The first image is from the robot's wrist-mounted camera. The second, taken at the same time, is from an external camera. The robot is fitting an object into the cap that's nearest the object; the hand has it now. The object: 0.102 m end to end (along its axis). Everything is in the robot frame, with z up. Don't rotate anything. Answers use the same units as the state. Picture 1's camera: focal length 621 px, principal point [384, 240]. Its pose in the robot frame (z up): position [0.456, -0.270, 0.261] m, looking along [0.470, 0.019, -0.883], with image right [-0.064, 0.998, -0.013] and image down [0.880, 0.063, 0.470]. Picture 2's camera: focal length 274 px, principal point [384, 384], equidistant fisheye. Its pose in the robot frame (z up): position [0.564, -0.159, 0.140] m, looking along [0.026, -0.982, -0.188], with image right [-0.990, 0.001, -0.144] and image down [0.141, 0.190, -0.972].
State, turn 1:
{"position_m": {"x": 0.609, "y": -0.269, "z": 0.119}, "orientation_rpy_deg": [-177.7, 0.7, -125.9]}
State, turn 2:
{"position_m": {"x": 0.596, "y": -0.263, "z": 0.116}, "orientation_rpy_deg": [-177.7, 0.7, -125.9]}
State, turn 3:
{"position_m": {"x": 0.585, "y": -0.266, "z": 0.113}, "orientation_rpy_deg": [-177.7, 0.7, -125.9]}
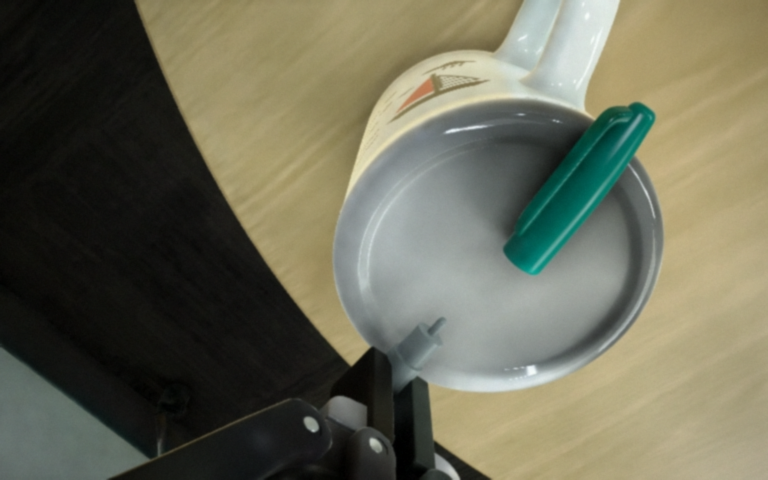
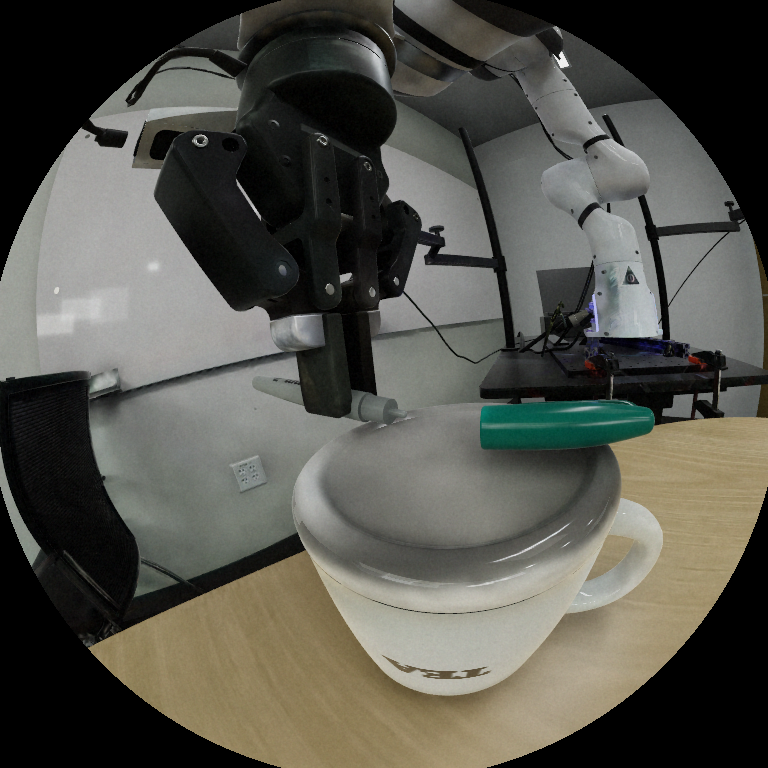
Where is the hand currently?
{"x": 0.585, "y": -0.266, "z": 0.113}
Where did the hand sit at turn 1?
{"x": 0.609, "y": -0.269, "z": 0.119}
